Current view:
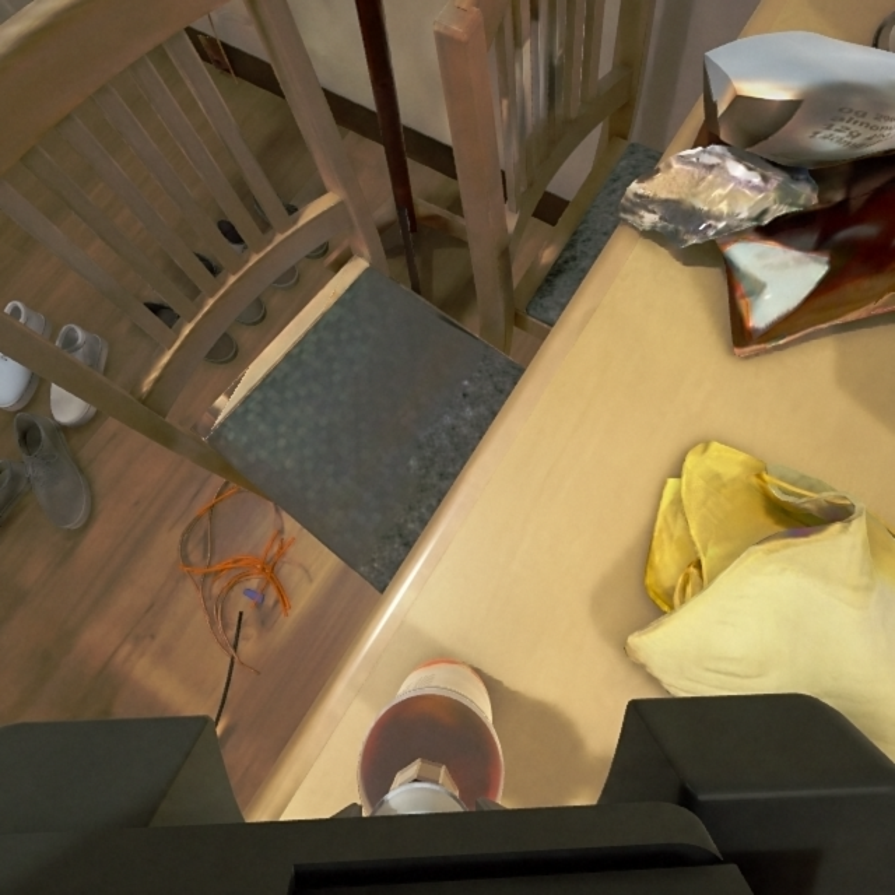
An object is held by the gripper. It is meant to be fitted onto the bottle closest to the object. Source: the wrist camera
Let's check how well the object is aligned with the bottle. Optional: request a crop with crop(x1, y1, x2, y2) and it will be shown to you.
crop(270, 645, 520, 895)
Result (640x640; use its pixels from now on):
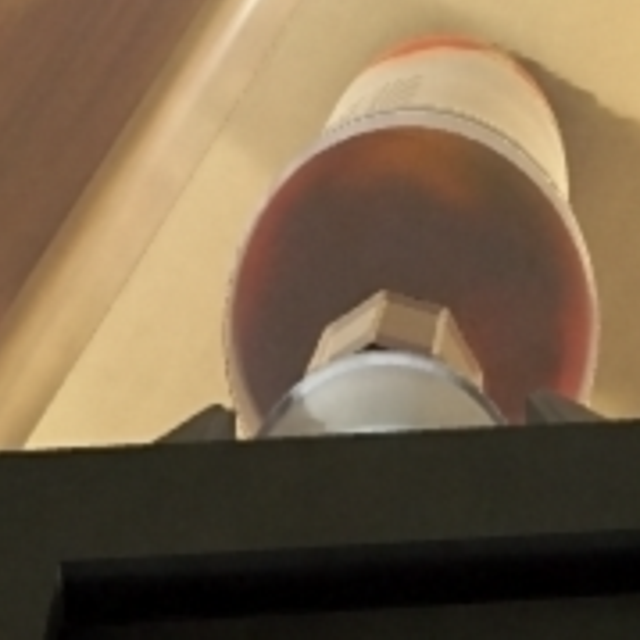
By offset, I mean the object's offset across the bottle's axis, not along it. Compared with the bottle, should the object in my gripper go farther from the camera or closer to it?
It should go farther from the camera.
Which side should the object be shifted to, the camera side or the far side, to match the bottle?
The far side, 7.4 mm.
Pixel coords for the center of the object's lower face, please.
(382,523)
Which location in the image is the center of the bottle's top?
(382,438)
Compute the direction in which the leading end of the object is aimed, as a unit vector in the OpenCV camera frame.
[-0.05, 0.32, 0.95]
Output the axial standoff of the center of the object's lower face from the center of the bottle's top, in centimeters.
4.29 cm
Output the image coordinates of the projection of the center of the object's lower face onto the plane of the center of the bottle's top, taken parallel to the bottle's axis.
(413,383)
